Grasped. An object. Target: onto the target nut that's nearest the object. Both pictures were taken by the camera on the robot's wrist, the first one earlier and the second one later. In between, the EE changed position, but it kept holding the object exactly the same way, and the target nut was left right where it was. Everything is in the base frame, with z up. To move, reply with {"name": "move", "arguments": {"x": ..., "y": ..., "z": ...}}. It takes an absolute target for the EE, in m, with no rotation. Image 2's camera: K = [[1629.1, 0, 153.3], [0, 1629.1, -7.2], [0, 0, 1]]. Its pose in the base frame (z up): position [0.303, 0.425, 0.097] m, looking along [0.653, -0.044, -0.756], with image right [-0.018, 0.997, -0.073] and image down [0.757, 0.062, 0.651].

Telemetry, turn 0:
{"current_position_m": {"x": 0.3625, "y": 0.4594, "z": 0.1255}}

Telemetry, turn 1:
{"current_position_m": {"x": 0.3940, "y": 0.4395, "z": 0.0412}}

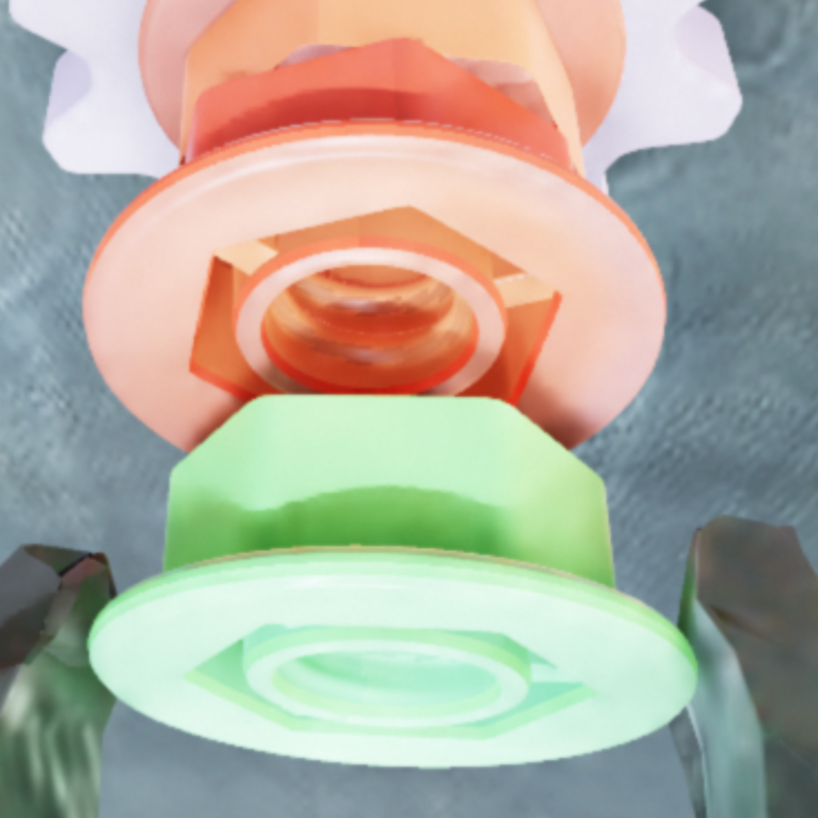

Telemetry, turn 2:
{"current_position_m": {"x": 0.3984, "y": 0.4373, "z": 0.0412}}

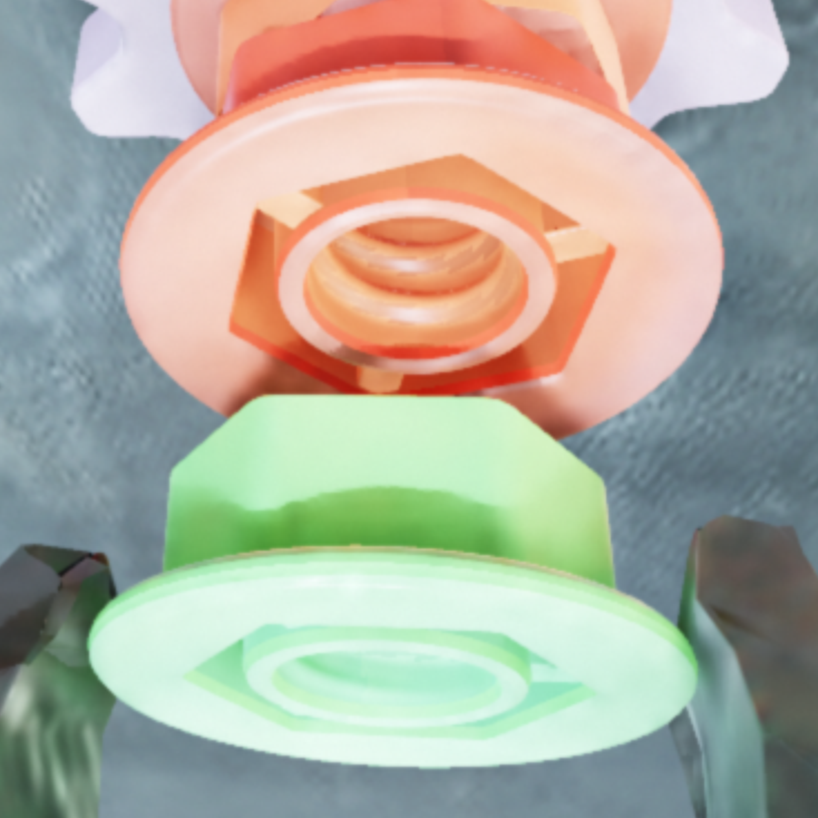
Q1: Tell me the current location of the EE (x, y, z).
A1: {"x": 0.3984, "y": 0.4373, "z": 0.0412}

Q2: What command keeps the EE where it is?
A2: {"name": "move", "arguments": {"x": 0.3984, "y": 0.4373, "z": 0.0412}}

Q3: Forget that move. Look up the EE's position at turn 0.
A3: {"x": 0.3625, "y": 0.4594, "z": 0.1255}
